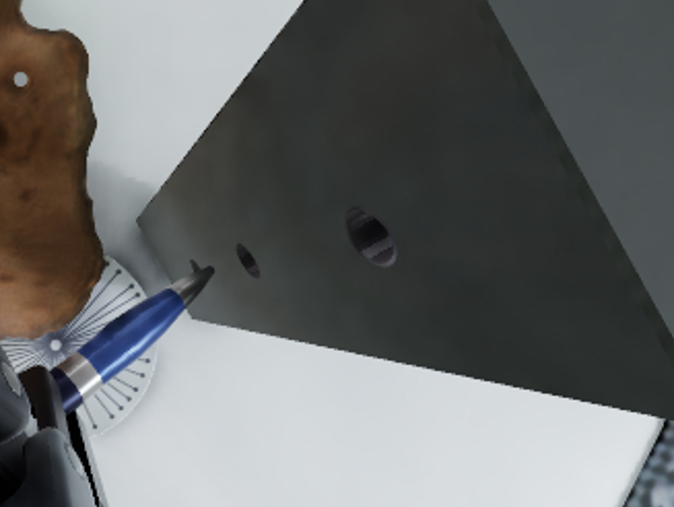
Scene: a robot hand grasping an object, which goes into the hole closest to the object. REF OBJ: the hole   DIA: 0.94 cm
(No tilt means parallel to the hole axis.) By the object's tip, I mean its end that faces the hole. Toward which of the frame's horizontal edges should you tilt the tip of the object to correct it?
Toward the bottom edge
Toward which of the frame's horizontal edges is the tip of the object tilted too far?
Toward the top edge
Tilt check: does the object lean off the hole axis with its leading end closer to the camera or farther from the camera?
Farther
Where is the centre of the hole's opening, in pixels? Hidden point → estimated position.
(247, 261)
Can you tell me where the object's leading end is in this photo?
(211, 269)
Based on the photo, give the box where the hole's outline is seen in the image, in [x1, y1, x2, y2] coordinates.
[237, 246, 258, 276]
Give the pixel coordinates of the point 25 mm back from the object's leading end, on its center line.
(146, 322)
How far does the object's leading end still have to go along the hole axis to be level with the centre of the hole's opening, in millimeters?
9 mm
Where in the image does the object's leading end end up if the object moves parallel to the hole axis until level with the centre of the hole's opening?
(241, 252)
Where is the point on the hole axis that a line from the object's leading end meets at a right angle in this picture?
(218, 278)
